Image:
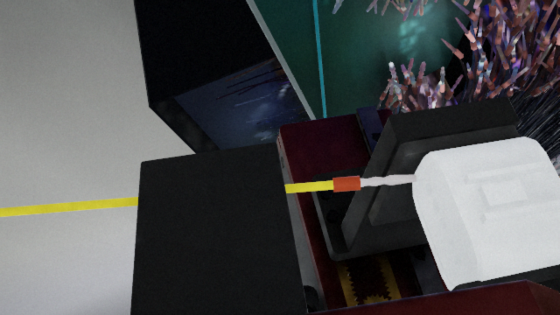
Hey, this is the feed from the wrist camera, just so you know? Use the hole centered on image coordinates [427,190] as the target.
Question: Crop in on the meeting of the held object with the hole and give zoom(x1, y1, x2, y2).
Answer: zoom(280, 90, 460, 270)
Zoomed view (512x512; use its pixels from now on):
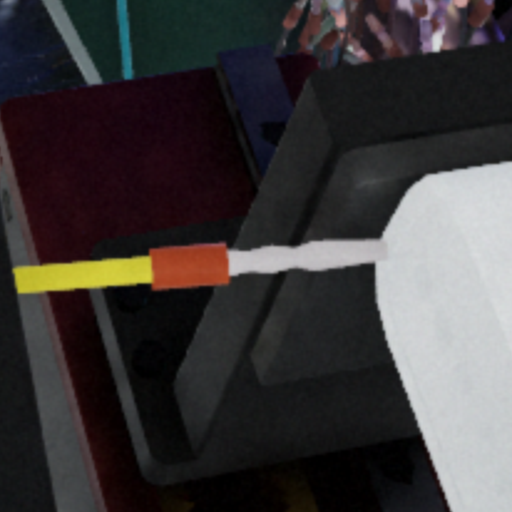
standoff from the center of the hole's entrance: 1 mm
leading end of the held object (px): (386, 249)
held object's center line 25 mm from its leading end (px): (54, 277)
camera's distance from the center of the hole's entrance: 12.8 cm
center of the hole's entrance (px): (420, 283)
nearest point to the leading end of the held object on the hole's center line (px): (401, 286)
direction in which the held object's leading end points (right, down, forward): [1.00, -0.08, -0.03]
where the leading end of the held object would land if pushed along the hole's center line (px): (404, 246)

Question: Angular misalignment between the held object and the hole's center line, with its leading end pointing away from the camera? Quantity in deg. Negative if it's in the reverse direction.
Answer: -12

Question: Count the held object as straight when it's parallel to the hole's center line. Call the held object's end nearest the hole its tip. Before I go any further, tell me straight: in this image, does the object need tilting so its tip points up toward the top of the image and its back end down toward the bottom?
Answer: Yes

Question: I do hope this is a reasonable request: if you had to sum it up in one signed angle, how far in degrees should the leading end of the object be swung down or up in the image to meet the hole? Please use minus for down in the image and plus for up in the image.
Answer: +5°
